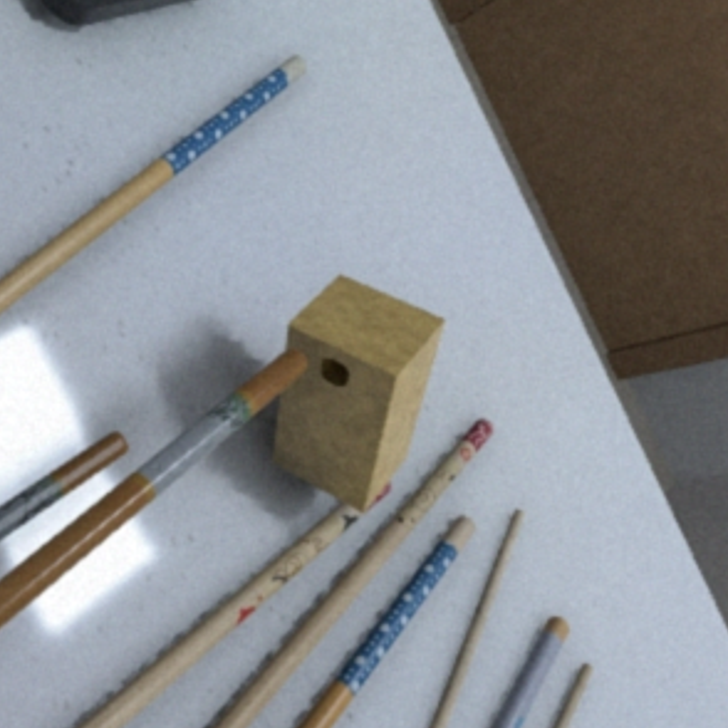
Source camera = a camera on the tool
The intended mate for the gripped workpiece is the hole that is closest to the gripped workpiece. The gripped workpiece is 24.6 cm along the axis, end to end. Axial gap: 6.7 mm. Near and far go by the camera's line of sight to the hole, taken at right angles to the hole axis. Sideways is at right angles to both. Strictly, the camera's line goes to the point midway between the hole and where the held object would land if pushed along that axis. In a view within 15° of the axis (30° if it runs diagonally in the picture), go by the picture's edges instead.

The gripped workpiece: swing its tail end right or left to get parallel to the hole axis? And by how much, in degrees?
Right, 4°

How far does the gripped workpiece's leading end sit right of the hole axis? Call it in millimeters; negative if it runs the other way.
-9.1
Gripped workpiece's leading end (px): (297, 359)
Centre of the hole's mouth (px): (334, 372)
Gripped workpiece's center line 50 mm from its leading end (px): (162, 470)
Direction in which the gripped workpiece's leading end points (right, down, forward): [0.66, -0.49, 0.57]
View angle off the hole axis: 48°
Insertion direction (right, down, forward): [0.60, -0.55, 0.58]
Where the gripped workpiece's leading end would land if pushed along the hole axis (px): (311, 345)
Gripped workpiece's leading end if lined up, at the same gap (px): (321, 387)
